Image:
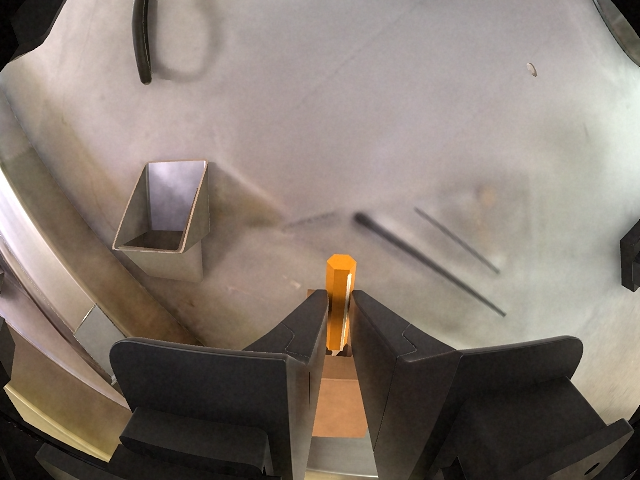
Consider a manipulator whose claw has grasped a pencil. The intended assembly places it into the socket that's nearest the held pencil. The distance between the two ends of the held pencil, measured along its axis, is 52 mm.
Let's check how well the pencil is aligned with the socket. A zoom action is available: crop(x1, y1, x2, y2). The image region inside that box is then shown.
crop(280, 290, 400, 410)
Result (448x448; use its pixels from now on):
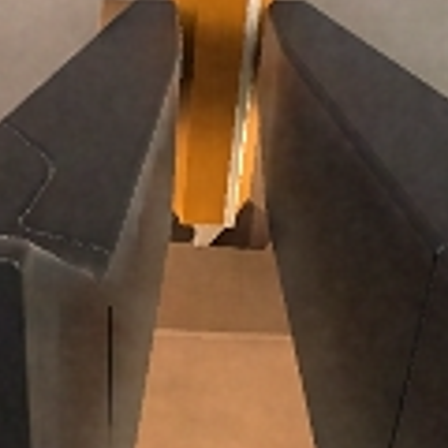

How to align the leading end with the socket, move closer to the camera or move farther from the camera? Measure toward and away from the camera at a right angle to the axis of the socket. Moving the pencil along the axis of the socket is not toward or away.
farther

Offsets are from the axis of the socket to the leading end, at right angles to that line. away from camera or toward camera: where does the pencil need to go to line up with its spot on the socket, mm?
away from camera, 8.2 mm

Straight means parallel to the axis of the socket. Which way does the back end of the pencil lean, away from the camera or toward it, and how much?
Toward the camera, 16 degrees.
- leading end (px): [199, 247]
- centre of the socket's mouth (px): [234, 225]
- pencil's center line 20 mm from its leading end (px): [209, 137]
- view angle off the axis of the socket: 54°
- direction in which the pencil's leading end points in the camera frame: [-0.02, 0.85, 0.52]
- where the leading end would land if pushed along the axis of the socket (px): [198, 261]
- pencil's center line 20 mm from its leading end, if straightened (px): [216, 106]
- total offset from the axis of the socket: 9.1 mm
